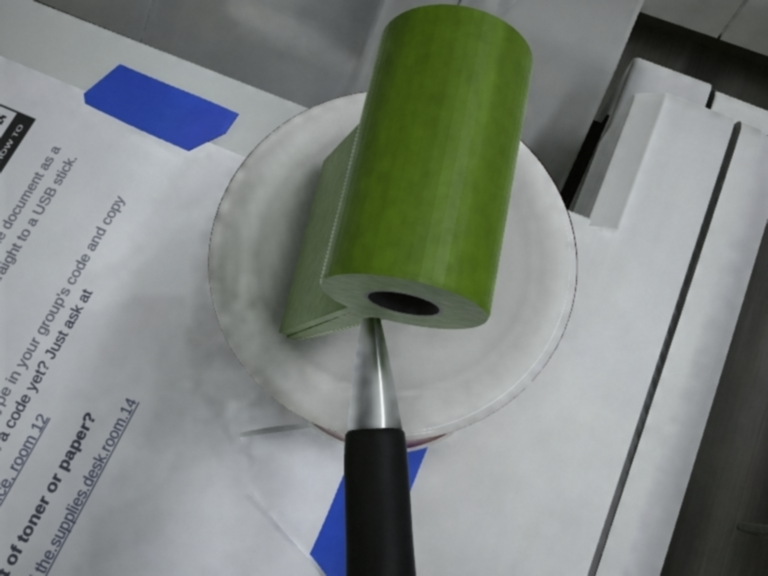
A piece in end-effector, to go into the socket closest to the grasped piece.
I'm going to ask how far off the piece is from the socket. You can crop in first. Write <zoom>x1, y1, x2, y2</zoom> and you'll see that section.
<zoom>220, 220, 510, 510</zoom>
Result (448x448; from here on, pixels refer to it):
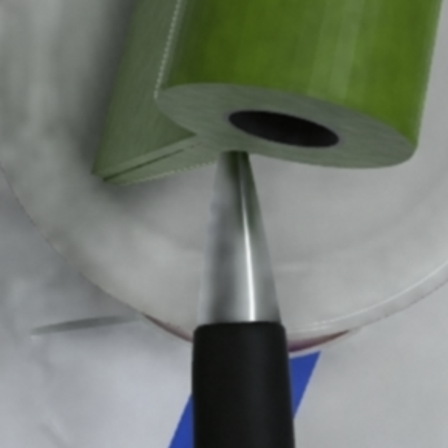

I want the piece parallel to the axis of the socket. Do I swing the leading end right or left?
Right

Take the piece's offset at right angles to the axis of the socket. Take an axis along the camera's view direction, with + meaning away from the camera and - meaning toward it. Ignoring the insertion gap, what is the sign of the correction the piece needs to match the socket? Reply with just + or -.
-

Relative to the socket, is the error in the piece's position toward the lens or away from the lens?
Away from the lens

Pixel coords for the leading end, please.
[233, 153]

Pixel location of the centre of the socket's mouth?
[283, 129]

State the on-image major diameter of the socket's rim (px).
112 px

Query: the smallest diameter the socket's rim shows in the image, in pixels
29 px

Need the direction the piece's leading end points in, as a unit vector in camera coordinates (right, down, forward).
[-0.04, -0.96, 0.27]

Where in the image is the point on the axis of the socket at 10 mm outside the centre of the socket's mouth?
[264, 222]

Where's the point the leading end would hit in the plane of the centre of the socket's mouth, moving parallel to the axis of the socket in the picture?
[235, 141]
